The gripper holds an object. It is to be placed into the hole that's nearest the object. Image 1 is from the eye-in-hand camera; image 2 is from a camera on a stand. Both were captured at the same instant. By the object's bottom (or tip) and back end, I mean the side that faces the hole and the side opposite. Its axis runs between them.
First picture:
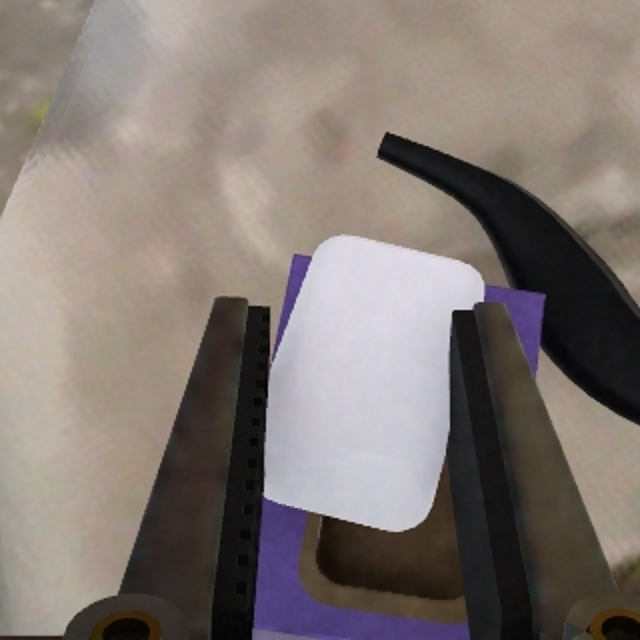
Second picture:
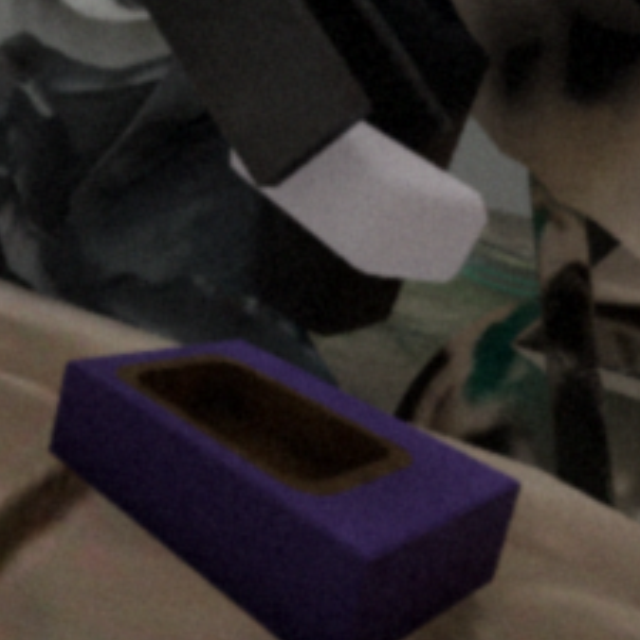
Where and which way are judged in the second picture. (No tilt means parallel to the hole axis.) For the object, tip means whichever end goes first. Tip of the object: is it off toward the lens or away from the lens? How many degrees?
Away from the lens, 7°
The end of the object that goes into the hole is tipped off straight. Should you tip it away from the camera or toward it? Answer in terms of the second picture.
toward
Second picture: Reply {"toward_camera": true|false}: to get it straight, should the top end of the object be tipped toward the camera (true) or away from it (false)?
{"toward_camera": false}
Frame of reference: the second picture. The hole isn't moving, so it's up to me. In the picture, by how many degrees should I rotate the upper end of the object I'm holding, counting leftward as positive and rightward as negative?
13°
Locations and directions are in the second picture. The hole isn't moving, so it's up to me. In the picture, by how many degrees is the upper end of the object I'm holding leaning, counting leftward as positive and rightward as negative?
-13°
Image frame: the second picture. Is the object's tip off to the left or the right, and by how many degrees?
The left, 13°
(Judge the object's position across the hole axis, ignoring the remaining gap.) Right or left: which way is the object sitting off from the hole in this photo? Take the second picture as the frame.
right
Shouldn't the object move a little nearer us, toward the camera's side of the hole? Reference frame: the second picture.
Yes
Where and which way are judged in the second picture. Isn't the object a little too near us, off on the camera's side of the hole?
No
